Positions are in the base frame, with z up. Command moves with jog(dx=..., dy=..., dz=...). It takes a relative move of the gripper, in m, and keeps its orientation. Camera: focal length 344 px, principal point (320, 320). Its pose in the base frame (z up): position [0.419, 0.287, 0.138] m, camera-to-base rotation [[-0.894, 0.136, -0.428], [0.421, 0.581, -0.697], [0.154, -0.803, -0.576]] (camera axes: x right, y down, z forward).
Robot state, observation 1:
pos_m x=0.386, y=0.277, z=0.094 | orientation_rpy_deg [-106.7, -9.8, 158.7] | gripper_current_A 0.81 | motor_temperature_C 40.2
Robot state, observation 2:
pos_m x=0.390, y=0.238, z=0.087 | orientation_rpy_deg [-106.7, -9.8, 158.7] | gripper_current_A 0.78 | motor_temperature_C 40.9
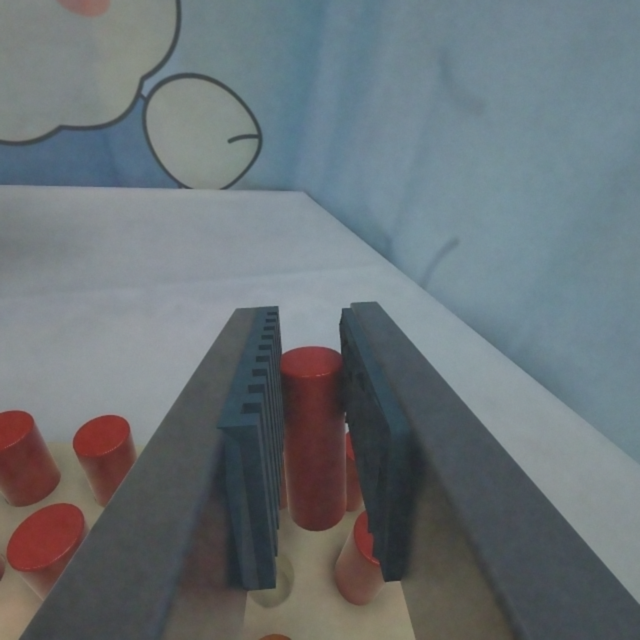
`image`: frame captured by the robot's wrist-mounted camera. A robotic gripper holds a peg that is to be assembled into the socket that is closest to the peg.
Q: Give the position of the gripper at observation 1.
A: x=0.386, y=0.277, z=0.094
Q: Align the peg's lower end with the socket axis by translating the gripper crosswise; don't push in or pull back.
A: jog(dx=0.009, dy=0.000, dz=0.000)
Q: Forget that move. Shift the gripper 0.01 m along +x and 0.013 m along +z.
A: jog(dx=0.010, dy=0.000, dz=0.013)
